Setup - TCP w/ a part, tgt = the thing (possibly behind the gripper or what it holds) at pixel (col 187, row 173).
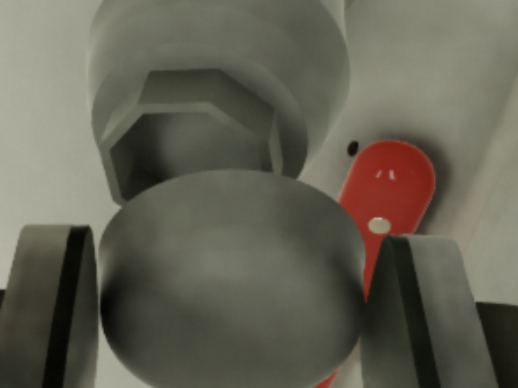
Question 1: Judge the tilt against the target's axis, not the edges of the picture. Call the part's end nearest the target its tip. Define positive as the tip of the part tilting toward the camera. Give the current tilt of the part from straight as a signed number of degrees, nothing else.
2.9
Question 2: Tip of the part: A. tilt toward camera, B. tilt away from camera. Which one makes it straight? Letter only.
B
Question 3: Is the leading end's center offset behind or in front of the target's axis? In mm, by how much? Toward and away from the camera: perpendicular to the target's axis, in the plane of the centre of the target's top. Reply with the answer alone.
in front, 3.2 mm
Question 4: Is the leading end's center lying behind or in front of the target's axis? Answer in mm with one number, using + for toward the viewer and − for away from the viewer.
3.2
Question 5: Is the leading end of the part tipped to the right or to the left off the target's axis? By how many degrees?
left, 9.7°
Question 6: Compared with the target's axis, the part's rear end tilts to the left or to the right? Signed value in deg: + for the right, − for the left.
9.7
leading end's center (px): [231, 264]
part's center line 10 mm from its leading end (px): [232, 341]
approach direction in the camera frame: [0.16, -0.53, 0.83]
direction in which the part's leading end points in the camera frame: [0.00, -0.60, 0.80]
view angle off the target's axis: 42.1°
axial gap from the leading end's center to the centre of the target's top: 16.3 mm
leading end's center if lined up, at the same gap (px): [161, 267]
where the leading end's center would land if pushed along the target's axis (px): [250, 169]
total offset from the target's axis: 8.3 mm
